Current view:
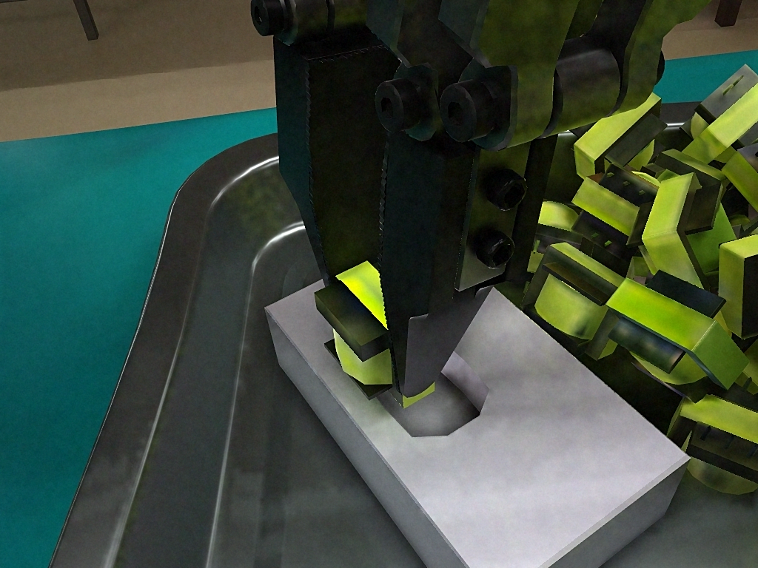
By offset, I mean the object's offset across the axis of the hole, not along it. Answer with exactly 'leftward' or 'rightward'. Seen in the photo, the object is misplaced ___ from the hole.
leftward

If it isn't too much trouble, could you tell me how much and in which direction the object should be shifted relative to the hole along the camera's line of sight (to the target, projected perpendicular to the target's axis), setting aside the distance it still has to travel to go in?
3.4 mm toward the camera
